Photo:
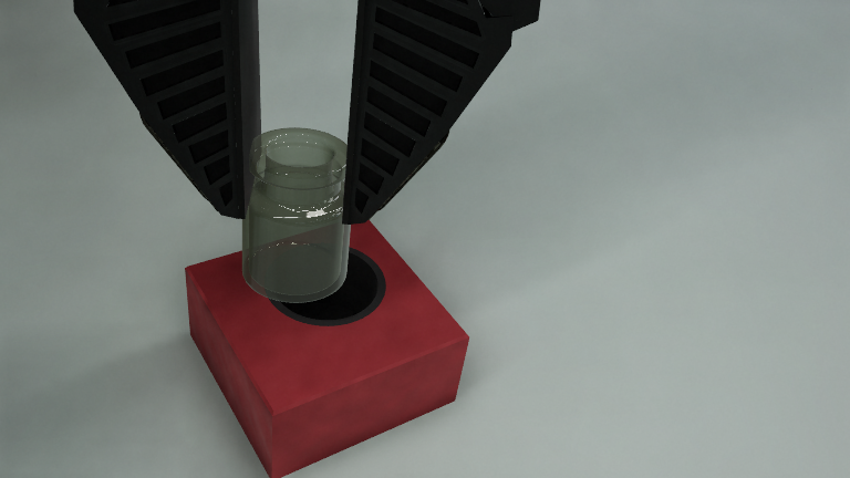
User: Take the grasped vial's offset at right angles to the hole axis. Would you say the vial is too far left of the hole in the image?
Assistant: Yes

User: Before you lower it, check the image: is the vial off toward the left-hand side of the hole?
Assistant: Yes

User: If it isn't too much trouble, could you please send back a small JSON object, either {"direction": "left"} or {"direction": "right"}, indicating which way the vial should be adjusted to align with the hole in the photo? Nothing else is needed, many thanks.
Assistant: {"direction": "right"}

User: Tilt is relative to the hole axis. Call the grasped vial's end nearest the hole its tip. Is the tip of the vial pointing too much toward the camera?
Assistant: Yes

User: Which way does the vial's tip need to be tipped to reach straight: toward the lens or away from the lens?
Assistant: Away from the lens, by 6.7°.

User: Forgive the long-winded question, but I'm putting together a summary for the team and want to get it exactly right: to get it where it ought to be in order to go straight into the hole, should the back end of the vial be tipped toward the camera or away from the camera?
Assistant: Toward

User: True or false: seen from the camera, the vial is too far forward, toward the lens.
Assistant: True
